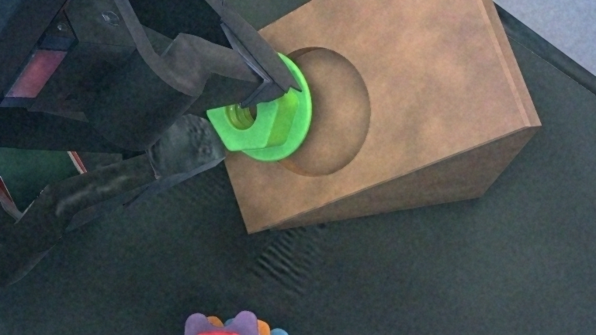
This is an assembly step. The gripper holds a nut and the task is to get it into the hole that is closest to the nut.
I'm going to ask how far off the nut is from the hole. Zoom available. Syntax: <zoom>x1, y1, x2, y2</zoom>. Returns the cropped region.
<zoom>120, 0, 380, 260</zoom>
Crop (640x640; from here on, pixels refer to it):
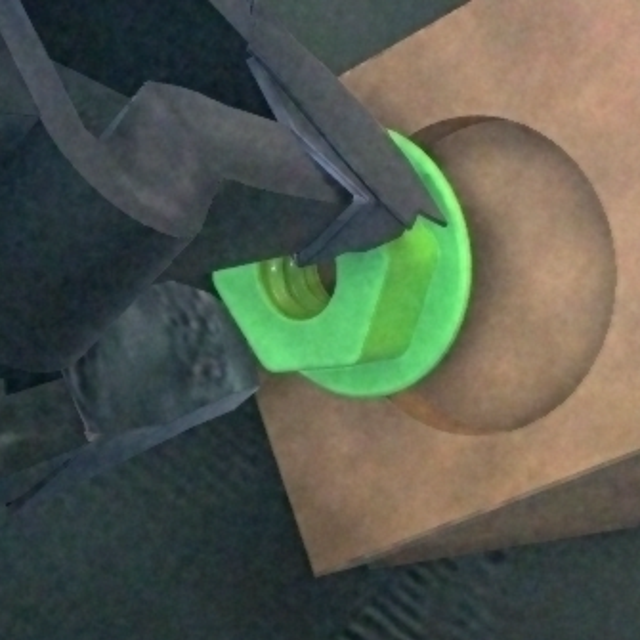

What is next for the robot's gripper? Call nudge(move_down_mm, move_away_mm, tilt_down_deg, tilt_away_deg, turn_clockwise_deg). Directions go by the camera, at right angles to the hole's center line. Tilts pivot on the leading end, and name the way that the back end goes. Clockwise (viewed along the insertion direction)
nudge(2.1, -13.0, -5, -4, 0)
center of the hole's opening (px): (470, 276)
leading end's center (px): (360, 260)
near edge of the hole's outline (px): (616, 277)
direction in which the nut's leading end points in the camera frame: [0.57, -0.16, 0.81]
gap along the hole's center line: 5 mm
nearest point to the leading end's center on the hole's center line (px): (449, 277)
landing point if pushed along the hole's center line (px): (382, 260)
